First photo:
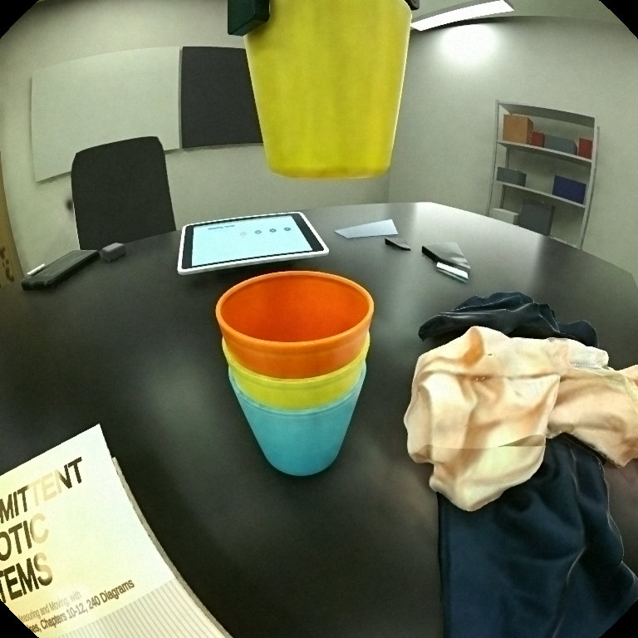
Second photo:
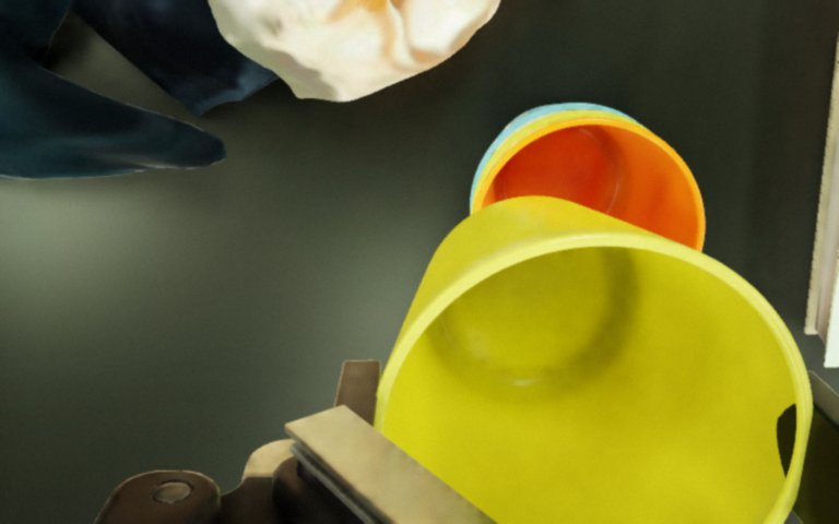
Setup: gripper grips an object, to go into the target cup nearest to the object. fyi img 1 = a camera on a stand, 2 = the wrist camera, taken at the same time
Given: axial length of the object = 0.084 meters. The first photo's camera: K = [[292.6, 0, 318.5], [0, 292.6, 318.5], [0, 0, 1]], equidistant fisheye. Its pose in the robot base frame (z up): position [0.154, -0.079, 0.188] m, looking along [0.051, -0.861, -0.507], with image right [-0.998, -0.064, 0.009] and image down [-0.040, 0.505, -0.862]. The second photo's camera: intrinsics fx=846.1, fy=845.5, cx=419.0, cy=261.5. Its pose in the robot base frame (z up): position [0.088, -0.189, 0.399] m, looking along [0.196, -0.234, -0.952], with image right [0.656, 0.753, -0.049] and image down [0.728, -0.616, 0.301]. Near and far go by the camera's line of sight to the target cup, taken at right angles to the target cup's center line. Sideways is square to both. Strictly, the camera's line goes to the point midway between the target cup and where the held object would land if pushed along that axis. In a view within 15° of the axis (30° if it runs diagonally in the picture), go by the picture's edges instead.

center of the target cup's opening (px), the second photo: [587, 234]

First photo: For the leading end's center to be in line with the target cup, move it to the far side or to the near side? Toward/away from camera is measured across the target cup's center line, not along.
near side

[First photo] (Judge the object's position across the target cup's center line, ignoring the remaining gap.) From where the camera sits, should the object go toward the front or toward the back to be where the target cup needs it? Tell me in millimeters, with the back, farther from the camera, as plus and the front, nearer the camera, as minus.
-17.3 mm

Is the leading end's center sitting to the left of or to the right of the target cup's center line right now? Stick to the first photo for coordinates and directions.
right

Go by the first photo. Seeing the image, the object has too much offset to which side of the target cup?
The right
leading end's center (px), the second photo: [527, 295]
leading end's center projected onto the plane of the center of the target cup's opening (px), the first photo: [326, 284]
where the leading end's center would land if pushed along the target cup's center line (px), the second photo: [514, 236]
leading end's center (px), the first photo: [328, 173]
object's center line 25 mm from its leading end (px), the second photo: [541, 328]

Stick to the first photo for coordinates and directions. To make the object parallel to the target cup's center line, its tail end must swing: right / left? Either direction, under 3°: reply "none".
none

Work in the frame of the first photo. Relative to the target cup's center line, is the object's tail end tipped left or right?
left
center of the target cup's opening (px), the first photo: [294, 298]

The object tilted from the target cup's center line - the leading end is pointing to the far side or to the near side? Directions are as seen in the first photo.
far side

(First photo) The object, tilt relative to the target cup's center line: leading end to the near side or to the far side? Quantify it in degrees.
3° to the far side
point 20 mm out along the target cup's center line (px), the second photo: [595, 251]
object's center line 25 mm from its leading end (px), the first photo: [328, 123]
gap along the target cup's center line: 59.0 mm
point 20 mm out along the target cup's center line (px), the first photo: [293, 260]

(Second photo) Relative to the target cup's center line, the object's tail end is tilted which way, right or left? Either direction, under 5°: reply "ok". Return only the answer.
ok

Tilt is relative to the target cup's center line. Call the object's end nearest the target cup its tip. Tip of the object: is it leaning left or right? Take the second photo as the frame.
Left.
